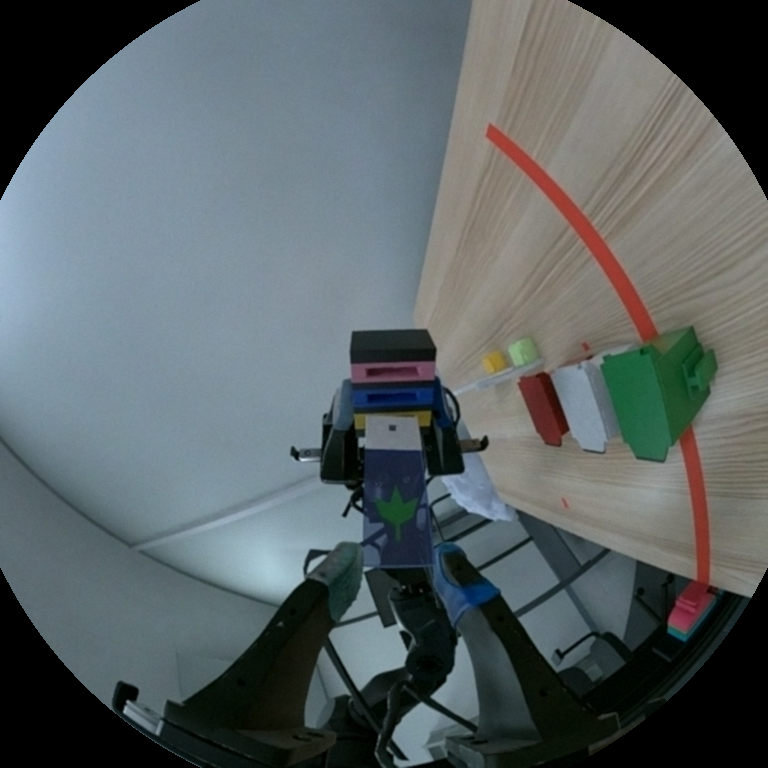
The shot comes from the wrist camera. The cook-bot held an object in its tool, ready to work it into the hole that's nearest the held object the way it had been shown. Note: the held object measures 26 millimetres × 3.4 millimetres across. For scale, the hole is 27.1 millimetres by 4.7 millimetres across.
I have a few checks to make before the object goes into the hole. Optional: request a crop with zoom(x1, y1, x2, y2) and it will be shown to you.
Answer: zoom(190, 330, 490, 630)
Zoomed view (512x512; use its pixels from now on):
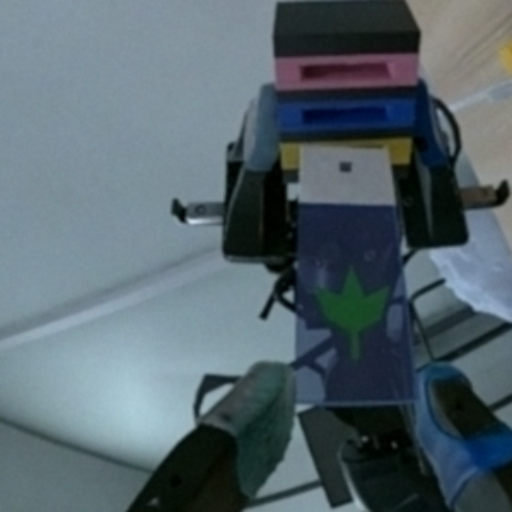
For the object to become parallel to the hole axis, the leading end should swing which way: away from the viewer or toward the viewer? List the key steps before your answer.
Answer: If it were straight, the object would be seen about 39° from end-on
It's seen about 44° from end-on
Its rear end leans 44 - 39 = 5° away from the viewer, so its leading end points toward the viewer
=> Away
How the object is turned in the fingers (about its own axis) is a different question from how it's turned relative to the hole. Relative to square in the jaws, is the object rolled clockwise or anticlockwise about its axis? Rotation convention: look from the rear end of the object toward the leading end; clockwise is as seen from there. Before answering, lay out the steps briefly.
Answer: Across its leading end, its midline runs from [301, 148] to [387, 152]
Square in the fingers, that would run from [301, 152] to [387, 148]
So it's rolled about 6° clockwise
=> Clockwise
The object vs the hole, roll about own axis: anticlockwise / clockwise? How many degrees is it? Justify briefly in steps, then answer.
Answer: Across its leading end, its midline runs from [301, 148] to [387, 152]
Matched to the hole, that would run from [301, 151] to [387, 149]
So it's rolled about 4° clockwise
=> 4° clockwise
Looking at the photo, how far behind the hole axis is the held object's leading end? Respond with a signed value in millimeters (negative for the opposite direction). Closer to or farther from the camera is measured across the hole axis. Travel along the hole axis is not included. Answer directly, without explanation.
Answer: 2.6
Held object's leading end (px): [344, 150]
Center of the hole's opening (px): [347, 115]
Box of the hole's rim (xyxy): [304, 107, 390, 122]
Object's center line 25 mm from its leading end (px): [347, 216]
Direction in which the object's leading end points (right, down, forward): [-0.02, -0.61, 0.79]
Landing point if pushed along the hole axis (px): [341, 122]
